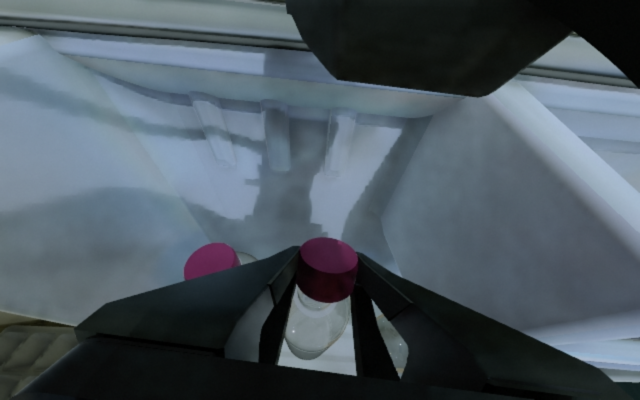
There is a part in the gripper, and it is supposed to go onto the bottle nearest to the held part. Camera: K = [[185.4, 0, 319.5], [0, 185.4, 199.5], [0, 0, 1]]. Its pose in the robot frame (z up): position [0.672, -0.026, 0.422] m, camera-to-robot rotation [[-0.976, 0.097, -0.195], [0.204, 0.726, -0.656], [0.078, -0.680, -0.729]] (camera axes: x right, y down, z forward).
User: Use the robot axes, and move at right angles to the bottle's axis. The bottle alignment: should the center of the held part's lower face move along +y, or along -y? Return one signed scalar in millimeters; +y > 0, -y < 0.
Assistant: -5.6

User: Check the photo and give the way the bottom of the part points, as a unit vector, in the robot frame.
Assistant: [0.15, 0.43, -0.89]

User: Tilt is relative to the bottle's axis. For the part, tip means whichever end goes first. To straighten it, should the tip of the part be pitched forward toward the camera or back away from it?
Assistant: The tip should be pitched back away from the camera.

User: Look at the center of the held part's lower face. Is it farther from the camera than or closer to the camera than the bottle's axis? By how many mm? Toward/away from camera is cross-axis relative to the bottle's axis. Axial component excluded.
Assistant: Closer, 4.5 mm

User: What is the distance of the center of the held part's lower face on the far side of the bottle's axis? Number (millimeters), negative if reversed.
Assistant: -4.5

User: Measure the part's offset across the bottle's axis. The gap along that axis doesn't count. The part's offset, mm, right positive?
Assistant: 3.4 mm

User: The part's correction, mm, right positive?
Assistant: -3.4 mm
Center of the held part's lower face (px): (324, 278)
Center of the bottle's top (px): (316, 286)
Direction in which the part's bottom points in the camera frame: [-0.13, 0.93, 0.34]
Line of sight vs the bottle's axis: 18°
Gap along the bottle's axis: 28.1 mm
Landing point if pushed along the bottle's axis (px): (320, 294)
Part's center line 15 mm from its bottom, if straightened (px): (327, 266)
